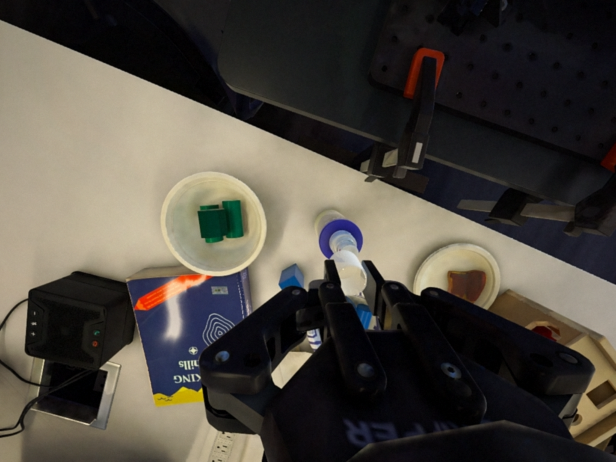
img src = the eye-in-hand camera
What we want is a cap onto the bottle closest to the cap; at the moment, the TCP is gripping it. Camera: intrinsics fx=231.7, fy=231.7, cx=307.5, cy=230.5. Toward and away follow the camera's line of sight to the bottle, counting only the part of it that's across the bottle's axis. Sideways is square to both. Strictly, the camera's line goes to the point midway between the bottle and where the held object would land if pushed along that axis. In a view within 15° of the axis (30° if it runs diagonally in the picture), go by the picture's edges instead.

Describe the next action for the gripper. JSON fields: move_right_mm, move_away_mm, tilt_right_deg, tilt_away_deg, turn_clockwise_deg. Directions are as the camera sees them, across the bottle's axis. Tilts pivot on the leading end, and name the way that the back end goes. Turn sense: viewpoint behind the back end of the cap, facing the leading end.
{"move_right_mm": 9.4, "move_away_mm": 5.7, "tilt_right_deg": 0, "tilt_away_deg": 0, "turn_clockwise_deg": 0}
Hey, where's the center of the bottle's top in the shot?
(349, 253)
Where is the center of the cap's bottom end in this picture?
(343, 265)
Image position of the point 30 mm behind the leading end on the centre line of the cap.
(351, 280)
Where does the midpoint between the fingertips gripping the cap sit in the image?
(346, 271)
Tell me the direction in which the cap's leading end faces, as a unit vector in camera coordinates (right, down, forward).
[-0.02, -0.18, 0.98]
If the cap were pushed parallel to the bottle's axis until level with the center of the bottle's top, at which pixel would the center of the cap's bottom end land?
(337, 253)
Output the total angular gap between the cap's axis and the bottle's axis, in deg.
0°
